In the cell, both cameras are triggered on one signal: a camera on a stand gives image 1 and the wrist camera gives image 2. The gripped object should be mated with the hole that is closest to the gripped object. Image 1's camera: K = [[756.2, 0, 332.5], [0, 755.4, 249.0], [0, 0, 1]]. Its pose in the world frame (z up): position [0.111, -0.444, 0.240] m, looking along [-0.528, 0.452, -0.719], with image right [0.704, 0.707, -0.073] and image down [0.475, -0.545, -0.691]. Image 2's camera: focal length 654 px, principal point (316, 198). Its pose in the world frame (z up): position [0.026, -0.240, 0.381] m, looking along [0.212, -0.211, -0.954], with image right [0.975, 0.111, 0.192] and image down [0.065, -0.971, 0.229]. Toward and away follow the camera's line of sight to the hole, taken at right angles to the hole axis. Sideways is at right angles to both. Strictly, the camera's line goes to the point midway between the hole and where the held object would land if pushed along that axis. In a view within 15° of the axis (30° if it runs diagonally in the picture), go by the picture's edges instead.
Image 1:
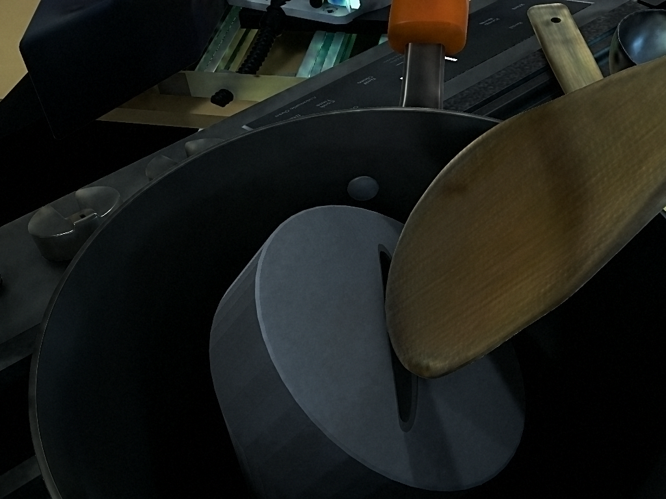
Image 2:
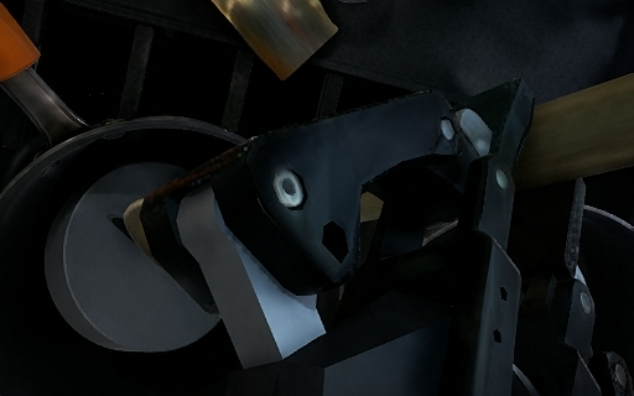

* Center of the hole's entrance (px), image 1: (401, 331)
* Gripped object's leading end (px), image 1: (391, 318)
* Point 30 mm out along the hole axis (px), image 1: (466, 274)
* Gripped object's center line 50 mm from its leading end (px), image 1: (519, 225)
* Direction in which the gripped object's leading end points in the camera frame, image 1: [-0.59, 0.52, 0.62]
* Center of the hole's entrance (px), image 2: (160, 254)
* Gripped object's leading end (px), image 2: (152, 255)
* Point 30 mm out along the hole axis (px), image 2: (189, 247)
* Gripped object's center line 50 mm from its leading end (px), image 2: (209, 240)
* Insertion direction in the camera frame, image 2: [-0.61, 0.17, 0.77]
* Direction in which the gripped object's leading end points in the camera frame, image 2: [-0.67, 0.20, 0.71]
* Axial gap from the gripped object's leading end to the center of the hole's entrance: 1 mm
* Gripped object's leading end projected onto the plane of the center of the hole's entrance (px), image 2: (152, 255)
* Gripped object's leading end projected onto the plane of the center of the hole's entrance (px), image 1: (390, 320)
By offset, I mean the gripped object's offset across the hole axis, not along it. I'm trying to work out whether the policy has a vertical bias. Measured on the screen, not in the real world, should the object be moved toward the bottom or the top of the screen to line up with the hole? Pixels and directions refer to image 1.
Bottom
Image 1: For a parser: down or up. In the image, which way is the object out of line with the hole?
up
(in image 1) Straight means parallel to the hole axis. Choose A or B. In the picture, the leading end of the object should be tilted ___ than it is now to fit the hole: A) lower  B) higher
A
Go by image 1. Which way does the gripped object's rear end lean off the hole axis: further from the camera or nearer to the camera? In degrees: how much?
Further, 1°
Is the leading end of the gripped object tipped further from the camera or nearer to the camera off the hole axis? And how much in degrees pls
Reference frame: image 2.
Nearer, 5°
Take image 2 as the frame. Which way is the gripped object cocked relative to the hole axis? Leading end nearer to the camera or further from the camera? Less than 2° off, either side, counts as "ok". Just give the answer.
Nearer
